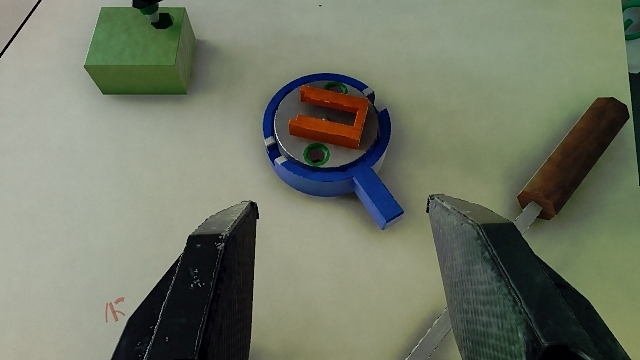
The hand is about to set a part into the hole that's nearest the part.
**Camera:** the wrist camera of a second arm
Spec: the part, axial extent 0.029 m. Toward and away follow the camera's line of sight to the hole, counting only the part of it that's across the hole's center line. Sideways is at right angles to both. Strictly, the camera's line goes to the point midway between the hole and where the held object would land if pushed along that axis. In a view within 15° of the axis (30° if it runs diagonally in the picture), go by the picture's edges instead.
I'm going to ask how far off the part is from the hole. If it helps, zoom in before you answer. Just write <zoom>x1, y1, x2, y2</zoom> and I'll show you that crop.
<zoom>110, 0, 210, 100</zoom>
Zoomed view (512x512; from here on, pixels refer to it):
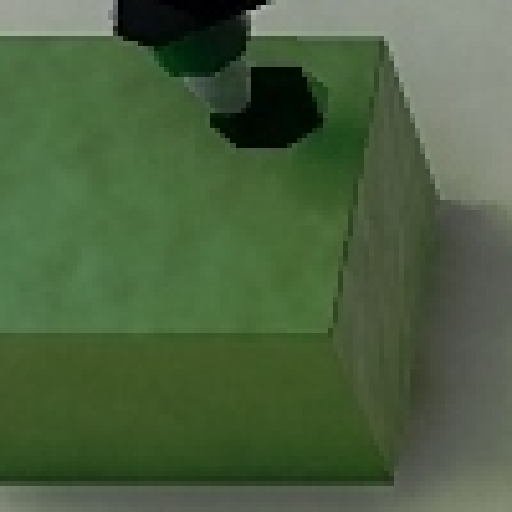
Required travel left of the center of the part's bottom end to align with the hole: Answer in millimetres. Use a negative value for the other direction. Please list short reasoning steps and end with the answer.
Bottom at (231, 100), hole at (269, 107)
Gap along the axis ≈ 3.0 mm
Pushed straight in, it lands at (239, 120)
Its miss has a component of 33.1 px left
Scale that way ≈ 8.77 px/mm
Offset = 33.1 / 8.77 = 3.8 mm
Final answer: -3.8
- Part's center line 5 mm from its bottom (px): (214, 67)
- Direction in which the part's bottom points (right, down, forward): [0.03, 0.41, 0.91]
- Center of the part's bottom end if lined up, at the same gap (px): (261, 87)
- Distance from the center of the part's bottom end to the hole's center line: 3.8 mm
